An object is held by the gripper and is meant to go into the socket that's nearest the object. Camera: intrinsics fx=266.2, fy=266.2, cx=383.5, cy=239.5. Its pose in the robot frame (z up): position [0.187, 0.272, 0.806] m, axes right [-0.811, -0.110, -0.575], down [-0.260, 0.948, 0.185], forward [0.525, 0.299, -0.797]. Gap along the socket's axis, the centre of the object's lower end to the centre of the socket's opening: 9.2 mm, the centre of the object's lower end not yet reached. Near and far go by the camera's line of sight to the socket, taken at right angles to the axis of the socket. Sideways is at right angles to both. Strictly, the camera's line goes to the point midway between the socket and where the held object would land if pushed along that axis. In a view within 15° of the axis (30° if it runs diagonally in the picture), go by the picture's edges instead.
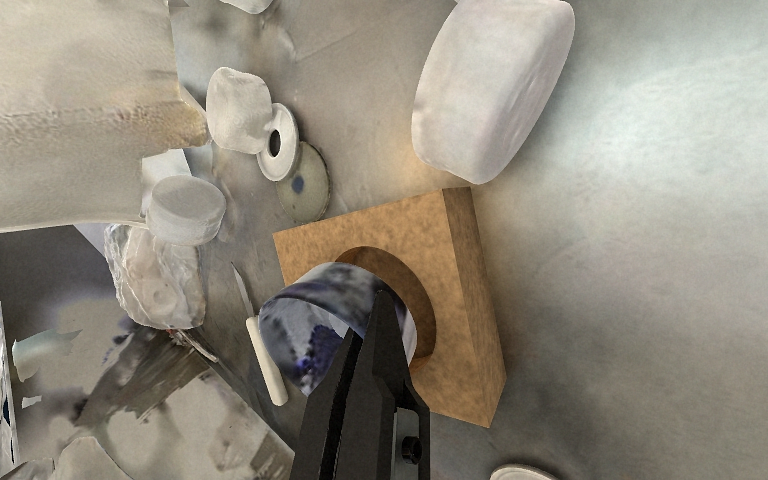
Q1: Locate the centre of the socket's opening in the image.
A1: (373, 312)
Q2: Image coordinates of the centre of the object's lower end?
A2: (357, 315)
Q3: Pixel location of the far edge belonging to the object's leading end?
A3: (327, 334)
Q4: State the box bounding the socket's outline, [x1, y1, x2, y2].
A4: [326, 246, 436, 377]
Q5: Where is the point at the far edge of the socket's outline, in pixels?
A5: (337, 335)
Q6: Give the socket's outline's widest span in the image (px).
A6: 141 px
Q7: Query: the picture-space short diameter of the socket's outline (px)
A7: 98 px
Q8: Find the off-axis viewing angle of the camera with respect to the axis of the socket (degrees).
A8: 46 degrees
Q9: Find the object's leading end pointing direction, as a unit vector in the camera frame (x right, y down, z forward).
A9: [0.43, -0.43, 0.79]
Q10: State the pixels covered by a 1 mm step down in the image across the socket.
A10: 2.1
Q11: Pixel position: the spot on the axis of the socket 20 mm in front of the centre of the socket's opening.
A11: (344, 331)
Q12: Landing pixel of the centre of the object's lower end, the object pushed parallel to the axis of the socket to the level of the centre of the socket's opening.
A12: (369, 307)
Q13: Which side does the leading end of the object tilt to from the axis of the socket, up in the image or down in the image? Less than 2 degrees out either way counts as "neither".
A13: Up
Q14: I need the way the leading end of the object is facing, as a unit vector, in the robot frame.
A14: [0.18, -0.22, -0.96]
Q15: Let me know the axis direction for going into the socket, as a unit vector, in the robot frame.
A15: [0.00, 0.00, -1.00]
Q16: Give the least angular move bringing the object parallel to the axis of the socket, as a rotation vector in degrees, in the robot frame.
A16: [13, 11, 0]
